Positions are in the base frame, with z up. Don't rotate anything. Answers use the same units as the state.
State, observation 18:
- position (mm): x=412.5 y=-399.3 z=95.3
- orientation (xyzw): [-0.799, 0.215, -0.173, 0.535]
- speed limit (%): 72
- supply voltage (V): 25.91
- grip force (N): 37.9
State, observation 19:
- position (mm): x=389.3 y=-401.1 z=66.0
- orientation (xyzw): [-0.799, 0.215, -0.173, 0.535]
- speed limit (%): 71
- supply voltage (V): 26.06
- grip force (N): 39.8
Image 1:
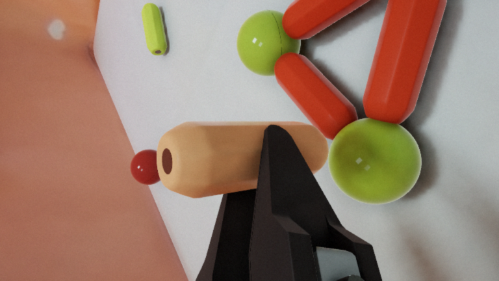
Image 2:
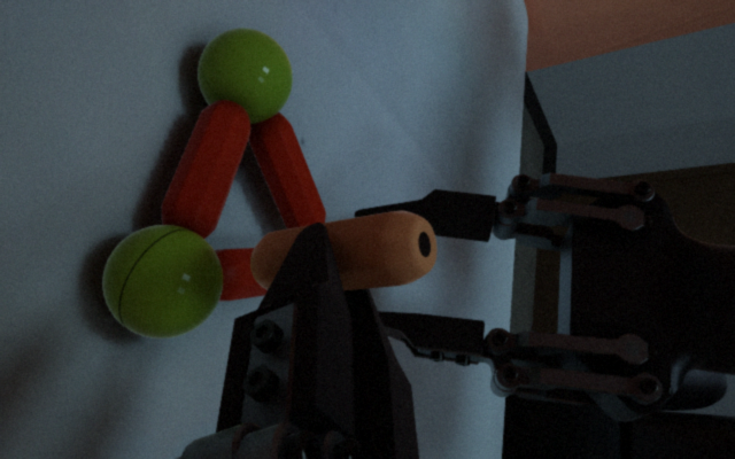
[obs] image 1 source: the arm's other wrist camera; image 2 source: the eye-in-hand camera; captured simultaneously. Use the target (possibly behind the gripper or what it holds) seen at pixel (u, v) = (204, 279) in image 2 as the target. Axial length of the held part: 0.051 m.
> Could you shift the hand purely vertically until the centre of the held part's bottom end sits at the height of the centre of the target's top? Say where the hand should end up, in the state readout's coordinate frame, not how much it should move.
x=389.3 y=-401.1 z=47.5
